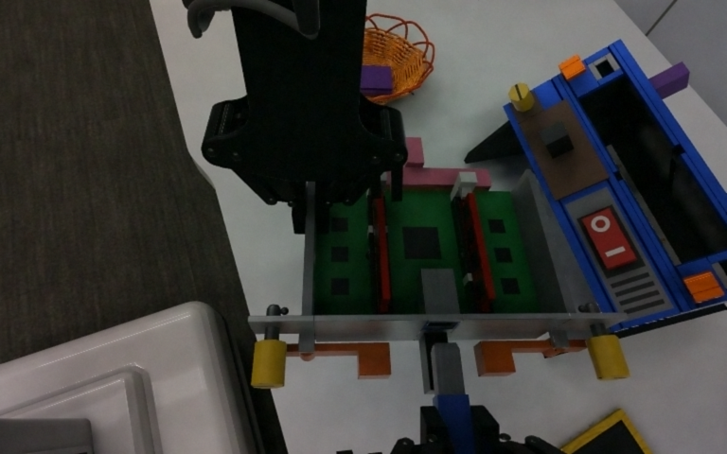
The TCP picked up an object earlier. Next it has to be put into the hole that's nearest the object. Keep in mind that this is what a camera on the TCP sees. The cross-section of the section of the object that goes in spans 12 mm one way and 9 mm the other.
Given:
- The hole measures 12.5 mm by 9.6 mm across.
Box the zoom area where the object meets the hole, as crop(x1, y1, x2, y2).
crop(360, 284, 530, 454)
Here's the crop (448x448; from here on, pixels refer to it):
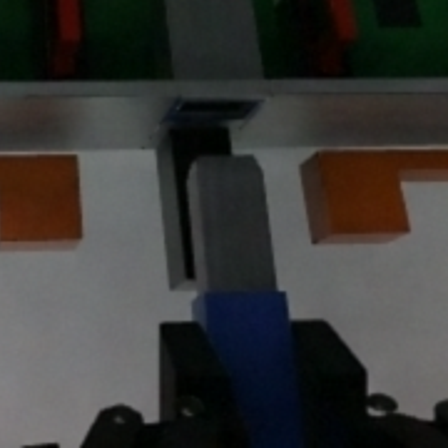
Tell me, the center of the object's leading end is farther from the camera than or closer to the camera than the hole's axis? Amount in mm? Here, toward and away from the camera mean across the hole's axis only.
closer, 2 mm
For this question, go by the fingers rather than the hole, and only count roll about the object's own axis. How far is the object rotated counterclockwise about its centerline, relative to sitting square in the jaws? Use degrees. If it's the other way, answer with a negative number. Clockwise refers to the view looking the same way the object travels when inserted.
-1
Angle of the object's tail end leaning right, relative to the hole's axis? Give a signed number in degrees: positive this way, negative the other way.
-1
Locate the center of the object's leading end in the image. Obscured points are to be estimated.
(222, 159)
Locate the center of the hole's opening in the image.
(213, 111)
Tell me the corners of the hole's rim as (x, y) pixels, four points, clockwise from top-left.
(185, 103), (255, 103), (240, 118), (173, 119)
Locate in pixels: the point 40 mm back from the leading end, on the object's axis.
(249, 406)
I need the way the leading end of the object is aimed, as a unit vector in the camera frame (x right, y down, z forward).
[-0.02, -0.88, 0.48]
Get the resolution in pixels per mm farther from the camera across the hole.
1.5
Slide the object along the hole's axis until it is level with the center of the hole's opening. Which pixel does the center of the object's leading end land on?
(216, 108)
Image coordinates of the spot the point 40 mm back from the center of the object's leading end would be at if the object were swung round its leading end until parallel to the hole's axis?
(253, 406)
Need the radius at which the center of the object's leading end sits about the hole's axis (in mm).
2 mm
